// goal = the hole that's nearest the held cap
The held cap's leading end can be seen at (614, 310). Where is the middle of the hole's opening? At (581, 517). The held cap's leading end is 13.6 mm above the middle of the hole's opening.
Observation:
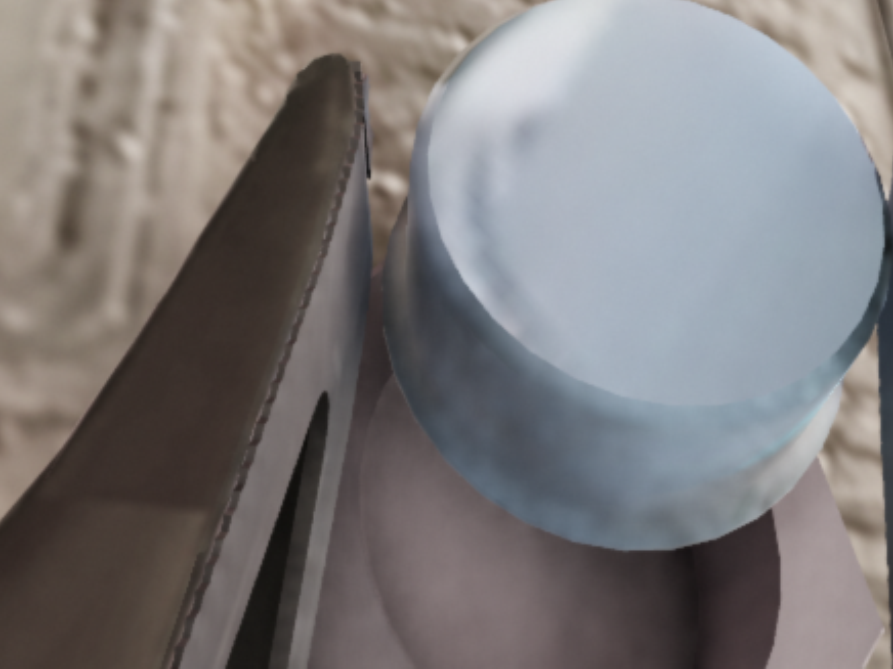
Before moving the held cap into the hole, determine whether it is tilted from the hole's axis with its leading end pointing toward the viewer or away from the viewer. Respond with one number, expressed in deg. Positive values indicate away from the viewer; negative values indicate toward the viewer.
+14
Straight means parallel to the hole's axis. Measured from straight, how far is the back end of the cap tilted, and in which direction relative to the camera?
14°, toward the camera
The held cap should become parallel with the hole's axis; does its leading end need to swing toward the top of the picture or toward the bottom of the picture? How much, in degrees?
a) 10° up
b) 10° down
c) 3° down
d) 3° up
a
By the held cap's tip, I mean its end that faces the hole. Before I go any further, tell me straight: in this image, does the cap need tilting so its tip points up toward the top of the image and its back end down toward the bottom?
Yes
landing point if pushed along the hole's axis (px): (532, 377)
